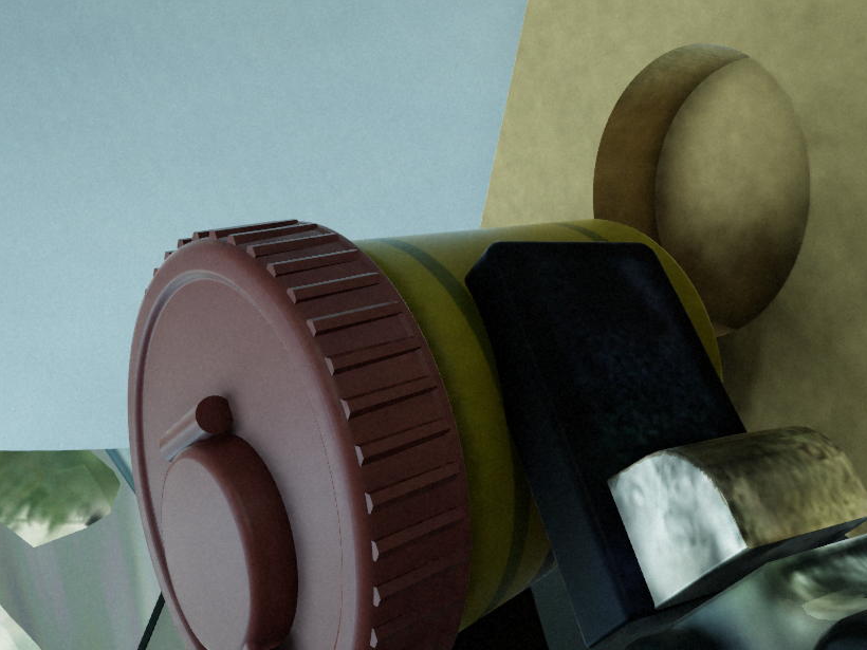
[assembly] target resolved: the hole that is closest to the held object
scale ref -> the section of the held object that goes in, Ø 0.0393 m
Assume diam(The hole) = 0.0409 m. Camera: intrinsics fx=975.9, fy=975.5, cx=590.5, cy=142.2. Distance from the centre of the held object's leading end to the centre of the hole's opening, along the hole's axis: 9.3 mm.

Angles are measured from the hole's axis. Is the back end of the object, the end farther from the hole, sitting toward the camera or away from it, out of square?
Toward the camera
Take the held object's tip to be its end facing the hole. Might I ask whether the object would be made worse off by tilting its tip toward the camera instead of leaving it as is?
No
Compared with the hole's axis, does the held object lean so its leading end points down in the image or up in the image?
Up
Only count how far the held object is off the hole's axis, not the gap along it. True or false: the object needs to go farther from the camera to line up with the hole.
False
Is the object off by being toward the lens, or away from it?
Away from the lens, 6 mm.
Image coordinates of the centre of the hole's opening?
(689, 189)
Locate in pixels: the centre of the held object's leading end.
(613, 357)
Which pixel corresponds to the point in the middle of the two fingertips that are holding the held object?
(467, 357)
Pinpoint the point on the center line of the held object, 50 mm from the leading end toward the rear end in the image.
(267, 473)
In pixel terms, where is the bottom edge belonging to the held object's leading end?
(630, 497)
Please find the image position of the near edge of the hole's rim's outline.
(810, 176)
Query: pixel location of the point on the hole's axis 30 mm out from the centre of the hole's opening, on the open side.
(515, 179)
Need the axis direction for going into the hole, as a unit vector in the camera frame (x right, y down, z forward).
[0.76, 0.07, 0.65]
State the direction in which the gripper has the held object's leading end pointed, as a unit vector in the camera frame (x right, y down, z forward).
[0.69, -0.07, 0.72]
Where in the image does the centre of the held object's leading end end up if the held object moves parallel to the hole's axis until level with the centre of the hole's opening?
(661, 352)
